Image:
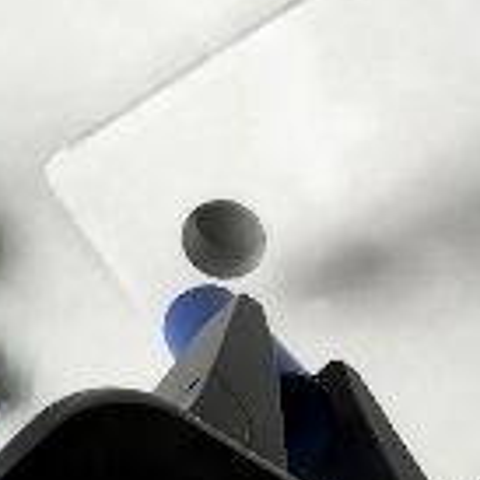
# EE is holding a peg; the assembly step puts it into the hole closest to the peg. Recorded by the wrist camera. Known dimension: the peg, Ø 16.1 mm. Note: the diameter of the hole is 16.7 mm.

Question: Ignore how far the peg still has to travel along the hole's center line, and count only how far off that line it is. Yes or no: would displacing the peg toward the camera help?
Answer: Yes
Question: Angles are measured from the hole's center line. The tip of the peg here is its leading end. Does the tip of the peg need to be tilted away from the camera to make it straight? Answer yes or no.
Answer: no
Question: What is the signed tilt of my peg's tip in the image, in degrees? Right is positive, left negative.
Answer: -17°
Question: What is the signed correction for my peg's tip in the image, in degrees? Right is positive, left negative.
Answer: 17°
